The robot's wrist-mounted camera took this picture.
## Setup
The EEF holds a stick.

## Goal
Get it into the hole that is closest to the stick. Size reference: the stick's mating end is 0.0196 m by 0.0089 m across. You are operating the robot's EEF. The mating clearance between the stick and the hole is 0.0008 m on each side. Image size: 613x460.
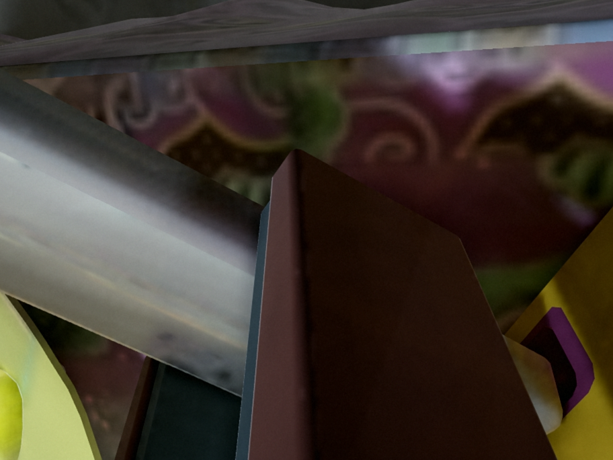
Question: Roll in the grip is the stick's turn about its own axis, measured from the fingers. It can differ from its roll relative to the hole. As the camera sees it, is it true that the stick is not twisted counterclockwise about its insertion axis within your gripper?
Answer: Yes

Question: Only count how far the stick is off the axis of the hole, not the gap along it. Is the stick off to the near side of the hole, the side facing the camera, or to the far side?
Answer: near

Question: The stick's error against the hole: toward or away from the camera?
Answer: Toward

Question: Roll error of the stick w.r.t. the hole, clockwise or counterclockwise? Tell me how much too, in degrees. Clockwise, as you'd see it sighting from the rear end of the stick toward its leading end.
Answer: 9° clockwise

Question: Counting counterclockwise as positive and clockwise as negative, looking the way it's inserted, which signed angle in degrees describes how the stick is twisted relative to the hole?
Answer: -9°

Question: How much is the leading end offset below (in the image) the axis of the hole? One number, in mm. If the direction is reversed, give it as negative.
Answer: 2.3

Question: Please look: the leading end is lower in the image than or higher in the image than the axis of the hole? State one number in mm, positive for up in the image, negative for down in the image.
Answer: -2.3

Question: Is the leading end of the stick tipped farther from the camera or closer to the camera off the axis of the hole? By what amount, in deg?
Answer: 2° farther

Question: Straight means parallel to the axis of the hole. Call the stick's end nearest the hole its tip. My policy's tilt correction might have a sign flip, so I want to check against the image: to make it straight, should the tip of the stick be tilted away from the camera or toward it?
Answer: The tip should be tilted toward the camera.

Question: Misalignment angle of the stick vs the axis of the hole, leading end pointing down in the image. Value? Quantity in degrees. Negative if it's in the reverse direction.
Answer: 6
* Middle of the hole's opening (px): (510, 410)
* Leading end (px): (507, 429)
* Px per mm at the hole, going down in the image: 8.4
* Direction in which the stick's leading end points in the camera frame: [0.85, 0.47, 0.25]
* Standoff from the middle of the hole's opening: 0.8 mm
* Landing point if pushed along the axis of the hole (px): (512, 431)
